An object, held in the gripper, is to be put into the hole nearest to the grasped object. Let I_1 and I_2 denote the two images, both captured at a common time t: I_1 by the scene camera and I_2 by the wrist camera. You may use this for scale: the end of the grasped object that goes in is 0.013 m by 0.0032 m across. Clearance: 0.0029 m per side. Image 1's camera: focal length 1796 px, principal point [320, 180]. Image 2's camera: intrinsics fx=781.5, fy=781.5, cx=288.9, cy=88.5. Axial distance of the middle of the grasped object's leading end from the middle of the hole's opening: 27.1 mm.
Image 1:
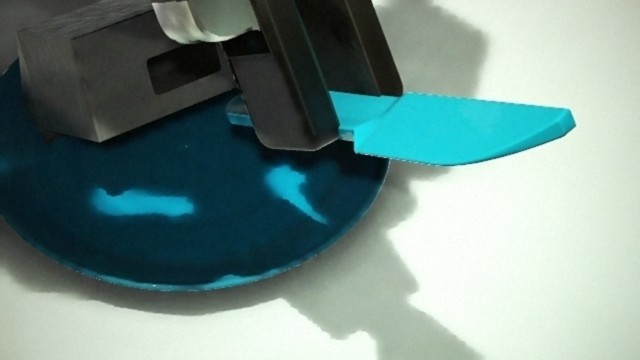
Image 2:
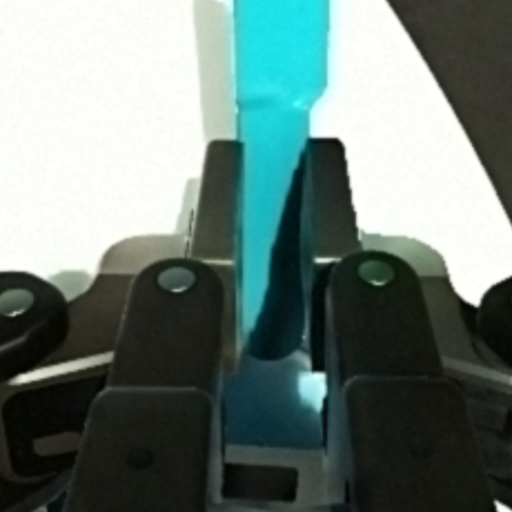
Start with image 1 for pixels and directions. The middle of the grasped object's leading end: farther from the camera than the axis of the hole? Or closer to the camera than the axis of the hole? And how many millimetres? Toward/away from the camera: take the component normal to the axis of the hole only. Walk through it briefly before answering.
Image 1: leading end at [238, 101], hole at [184, 65]
Image 2: leading end at [271, 356], hole at [251, 481]
Let g be the gap along the axis, d the offset away from image 1's camera, and s the offset downward in image 1
s ≈ 6.1 mm
In image 1 it looks 13.0 mm out along the axis: 0.51 g + 0.86 d - 0.01 s = 13.0
In image 2 it looks 4.1 mm across the axis (right is positive): -0.82 d + 0.57 s = 4.1
Solving: g = 26.9 mm, d = -0.8 mm
So: closer, 0.8 mm
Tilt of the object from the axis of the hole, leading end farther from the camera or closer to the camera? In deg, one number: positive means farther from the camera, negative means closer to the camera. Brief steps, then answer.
If it were straight, the object would be seen about 32° from end-on
It's seen about 31° from end-on
Its back end leans 32 - 31 = 1° closer to the camera, so its leading end points farther from the camera
So: 1
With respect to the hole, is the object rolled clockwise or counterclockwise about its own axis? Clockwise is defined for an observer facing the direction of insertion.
counterclockwise
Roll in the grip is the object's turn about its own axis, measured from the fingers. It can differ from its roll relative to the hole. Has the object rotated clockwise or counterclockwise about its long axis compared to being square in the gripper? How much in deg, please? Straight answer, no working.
counterclockwise, 6 degrees
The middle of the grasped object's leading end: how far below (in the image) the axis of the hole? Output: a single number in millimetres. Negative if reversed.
6.1
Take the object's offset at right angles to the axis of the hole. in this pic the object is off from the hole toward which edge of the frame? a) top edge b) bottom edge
b
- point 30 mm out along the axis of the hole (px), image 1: [253, 76]
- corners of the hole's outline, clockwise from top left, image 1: [145, 59], [212, 33], [222, 70], [155, 96]
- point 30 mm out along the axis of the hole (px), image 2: [250, 360]
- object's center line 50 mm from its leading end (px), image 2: [272, 128]
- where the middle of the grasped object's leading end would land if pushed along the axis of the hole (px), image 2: [271, 463]
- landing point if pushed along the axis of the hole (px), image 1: [177, 90]
